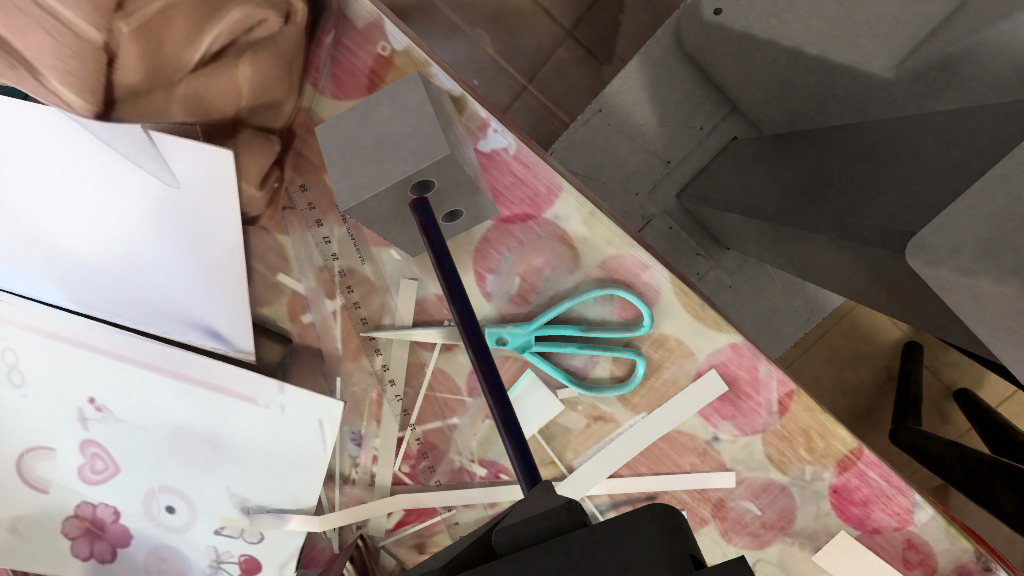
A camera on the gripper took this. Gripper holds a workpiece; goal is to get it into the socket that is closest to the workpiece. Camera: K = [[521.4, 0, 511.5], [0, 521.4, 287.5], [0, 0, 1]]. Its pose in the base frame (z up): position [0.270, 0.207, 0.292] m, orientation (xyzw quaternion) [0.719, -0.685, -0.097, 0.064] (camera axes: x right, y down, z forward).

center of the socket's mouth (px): (422, 188)
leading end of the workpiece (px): (417, 200)
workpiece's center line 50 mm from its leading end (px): (465, 318)
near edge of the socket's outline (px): (419, 180)
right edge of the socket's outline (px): (435, 183)
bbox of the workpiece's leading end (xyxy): [407, 195, 427, 206]
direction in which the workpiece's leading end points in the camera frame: [-0.38, -0.90, 0.18]
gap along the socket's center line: 6 mm
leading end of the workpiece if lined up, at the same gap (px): (427, 200)
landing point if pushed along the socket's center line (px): (413, 188)
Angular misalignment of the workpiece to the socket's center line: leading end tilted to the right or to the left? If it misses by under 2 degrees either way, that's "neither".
neither
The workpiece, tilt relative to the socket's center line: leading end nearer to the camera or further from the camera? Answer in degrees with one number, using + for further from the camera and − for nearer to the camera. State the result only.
-9
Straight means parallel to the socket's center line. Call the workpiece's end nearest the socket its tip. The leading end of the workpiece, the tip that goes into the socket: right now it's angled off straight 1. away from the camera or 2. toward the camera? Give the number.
2
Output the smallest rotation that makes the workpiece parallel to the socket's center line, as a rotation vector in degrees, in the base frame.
[-4, 8, 1]
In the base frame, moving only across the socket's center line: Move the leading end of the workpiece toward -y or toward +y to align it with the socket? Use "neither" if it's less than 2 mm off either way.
-y
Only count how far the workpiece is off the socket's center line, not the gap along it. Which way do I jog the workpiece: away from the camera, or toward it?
away
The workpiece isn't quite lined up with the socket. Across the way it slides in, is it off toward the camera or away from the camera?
toward
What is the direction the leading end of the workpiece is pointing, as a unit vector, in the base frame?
[0.82, 0.44, -0.36]
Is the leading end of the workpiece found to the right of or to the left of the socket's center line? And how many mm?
left, 3 mm
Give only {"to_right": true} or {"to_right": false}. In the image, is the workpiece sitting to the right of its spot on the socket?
{"to_right": false}
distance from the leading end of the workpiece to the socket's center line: 4 mm
